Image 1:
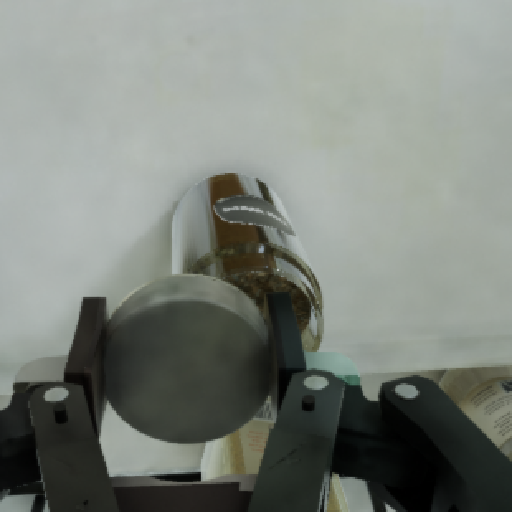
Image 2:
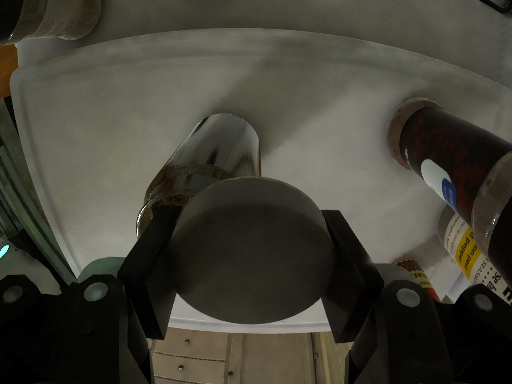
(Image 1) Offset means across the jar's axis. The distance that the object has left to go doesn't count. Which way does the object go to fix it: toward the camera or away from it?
Toward the camera, 1.0 mm.

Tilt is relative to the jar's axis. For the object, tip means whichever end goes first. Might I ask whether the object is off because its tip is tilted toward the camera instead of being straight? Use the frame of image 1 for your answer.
Yes

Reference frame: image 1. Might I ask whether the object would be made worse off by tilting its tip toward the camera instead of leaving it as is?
Yes

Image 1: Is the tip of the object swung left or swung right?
It's swung right.

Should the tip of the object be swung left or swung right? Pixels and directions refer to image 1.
It should be swung left.

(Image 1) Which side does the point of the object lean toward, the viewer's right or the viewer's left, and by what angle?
The viewer's right, 1.5°

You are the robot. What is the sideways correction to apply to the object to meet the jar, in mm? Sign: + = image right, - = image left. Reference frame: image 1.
+18.1 mm

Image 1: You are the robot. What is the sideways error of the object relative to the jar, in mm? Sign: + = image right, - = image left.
-18.1 mm
